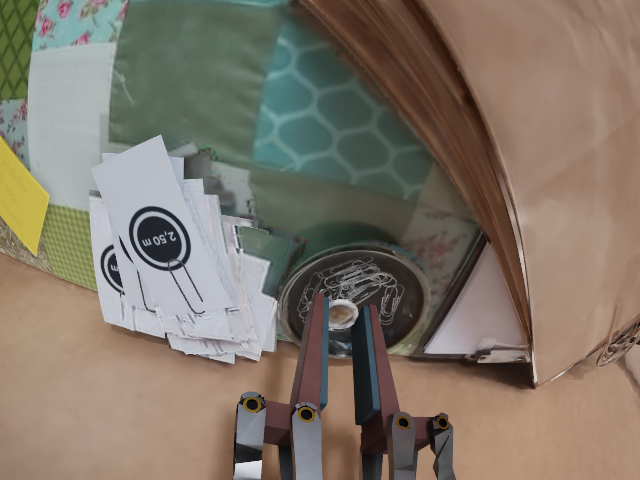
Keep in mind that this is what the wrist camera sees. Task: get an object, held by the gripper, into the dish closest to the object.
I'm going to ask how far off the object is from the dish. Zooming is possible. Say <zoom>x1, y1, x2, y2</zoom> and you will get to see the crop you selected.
<zoom>220, 140, 520, 440</zoom>
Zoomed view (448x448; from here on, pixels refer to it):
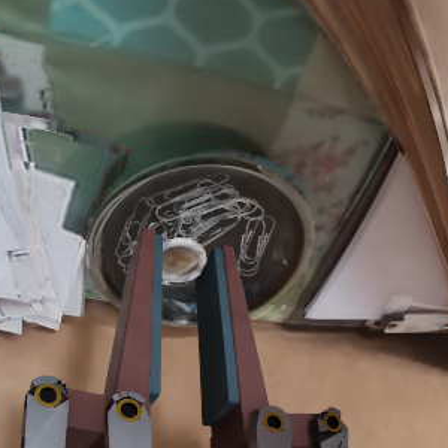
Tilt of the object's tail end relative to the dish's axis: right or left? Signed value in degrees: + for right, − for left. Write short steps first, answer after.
Leading end at (178, 259)
10 mm back along its center line: (180, 278)
If it were straight, that would be at (180, 279)
The difference has a component of 0.2 px left
At about 2.9 px/mm, that's 0.2 / 2.9 = 0.1 mm
Its tail end leans asin(0.1 / 10) = 1° that way, so its leading end points right
So: -1
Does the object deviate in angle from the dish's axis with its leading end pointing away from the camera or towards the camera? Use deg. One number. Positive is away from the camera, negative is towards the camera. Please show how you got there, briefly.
Leading end at (178, 259)
10 mm back along its center line: (180, 278)
If it were straight, that would be at (180, 279)
The difference has a component of 1.4 px towards the camera
At about 1.92 px/mm, that's 1.4 / 1.92 = 0.7 mm
Its tail end leans asin(0.7 / 10) = 4° that way, so its leading end points away from the camera
So: 4
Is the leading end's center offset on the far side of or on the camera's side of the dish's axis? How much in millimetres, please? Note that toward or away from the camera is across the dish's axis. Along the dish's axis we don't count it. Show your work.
Leading end at (178, 259), dish at (203, 259)
Gap along the axis ≈ 8.3 mm
Pushed straight in, it lands at (177, 243)
Its miss has a component of 18.5 px towards the camera
Scale that way ≈ 1.85 px/mm
Offset = 18.5 / 1.85 = 10.0 mm
So: Camera's side, 10.0 mm
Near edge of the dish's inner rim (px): (193, 167)
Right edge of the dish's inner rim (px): (310, 242)
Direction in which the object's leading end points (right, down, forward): [0.01, -0.45, 0.89]
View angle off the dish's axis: 46°
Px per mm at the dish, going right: 2.6
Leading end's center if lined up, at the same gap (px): (205, 274)
